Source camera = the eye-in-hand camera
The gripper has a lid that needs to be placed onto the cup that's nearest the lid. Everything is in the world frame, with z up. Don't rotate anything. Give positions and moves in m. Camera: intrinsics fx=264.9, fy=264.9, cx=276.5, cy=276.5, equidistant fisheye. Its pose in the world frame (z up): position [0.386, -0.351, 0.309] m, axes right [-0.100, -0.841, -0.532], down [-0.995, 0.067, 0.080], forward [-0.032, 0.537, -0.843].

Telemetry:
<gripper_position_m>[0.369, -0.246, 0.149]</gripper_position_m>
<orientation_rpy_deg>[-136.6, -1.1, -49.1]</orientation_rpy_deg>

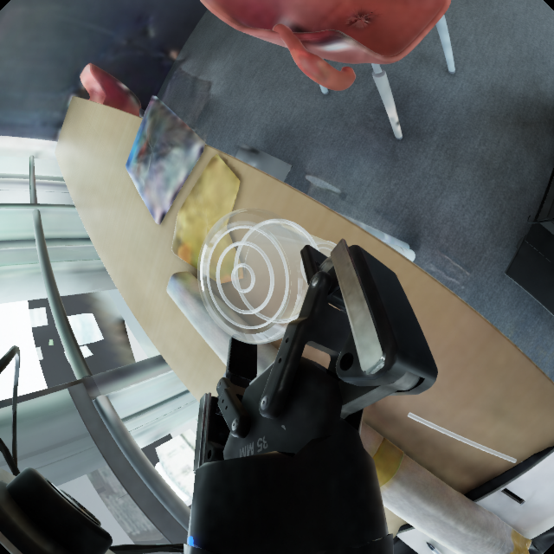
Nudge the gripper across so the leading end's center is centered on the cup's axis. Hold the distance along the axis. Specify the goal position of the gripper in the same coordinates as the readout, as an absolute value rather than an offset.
[0.371, -0.235, 0.149]
